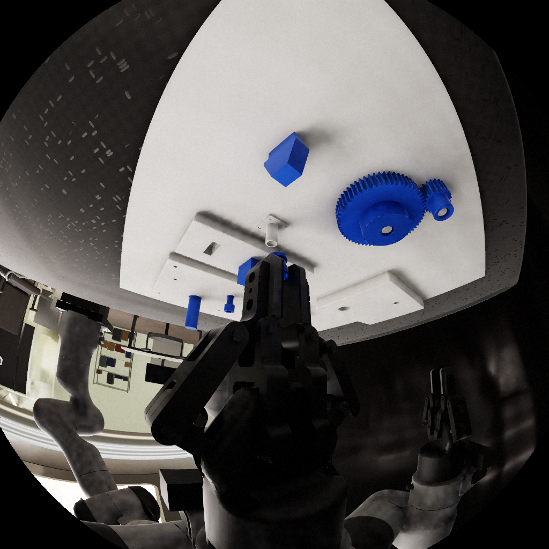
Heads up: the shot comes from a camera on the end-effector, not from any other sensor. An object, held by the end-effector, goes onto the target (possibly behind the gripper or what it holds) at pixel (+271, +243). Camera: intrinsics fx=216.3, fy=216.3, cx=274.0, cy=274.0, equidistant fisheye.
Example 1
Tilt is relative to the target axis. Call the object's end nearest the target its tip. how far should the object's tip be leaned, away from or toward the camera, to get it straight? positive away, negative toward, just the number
-7°
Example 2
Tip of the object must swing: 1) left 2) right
2
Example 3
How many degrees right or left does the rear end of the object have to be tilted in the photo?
6° left.
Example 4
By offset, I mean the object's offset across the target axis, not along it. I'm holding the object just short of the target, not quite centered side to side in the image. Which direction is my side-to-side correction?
Leftward.
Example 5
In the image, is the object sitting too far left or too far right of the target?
Right
